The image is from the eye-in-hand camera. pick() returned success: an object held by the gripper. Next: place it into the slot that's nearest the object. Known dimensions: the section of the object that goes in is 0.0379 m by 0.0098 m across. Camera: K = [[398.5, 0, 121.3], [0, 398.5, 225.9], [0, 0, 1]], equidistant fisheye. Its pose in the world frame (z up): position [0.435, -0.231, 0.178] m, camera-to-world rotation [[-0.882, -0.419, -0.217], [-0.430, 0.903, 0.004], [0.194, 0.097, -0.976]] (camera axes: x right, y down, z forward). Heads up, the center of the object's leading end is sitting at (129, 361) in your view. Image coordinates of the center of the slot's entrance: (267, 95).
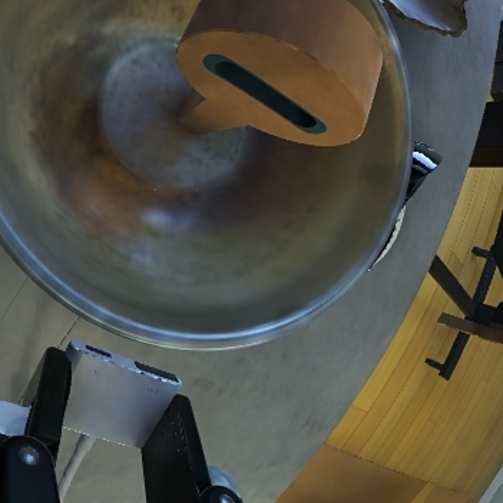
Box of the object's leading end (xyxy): [71, 336, 182, 382]
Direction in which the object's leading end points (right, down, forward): [0.43, -0.90, 0.01]
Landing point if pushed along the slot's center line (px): (259, 81)
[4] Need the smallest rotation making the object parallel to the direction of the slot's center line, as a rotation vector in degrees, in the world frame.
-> [-1, 0, 0]
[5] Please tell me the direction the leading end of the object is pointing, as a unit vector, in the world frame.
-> [0.00, -1.00, -0.02]
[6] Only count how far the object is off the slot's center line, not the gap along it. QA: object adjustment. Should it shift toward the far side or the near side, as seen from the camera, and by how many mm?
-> Far side, 8 mm
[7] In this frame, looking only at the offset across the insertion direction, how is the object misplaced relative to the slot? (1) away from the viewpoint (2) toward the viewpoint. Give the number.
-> 2
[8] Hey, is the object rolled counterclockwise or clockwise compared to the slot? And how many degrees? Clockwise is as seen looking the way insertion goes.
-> Clockwise, 1°
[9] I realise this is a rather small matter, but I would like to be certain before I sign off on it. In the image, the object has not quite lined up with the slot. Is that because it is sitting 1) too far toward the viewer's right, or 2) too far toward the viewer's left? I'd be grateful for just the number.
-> 2
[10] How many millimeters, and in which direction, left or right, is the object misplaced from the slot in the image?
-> 4 mm, left
